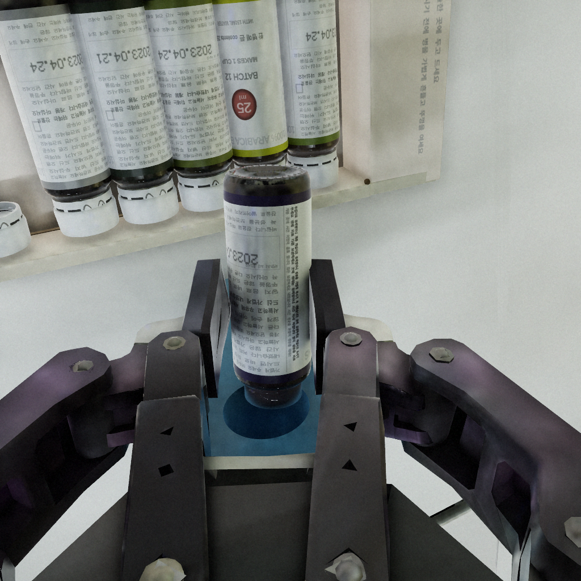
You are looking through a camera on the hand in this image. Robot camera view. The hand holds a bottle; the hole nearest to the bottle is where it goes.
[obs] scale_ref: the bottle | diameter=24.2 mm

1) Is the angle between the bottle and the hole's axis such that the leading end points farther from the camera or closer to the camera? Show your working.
If it were straight, the bottle would be seen about 50° from end-on
It's seen about 57° from end-on
Its tail end leans 57 - 50 = 7° farther from the camera, so its leading end points closer to the camera
=> closer
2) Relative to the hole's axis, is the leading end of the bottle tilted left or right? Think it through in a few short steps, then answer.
Leading end at (273, 392)
50 mm back along its center line: (268, 242)
If it were straight, that would be at (255, 251)
The difference has a component of 14.9 px right
At about 3.59 px/mm, that's 14.9 / 3.59 = 4.2 mm
Its tail end leans asin(4.2 / 50) = 5° that way, so its leading end points left
=> left
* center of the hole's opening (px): (266, 407)
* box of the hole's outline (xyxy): [222, 379, 309, 439]
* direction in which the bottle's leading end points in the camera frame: [0.01, 0.93, 0.38]
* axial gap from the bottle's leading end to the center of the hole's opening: 5.8 mm
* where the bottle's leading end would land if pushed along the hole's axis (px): (275, 406)
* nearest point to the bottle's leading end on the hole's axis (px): (264, 393)
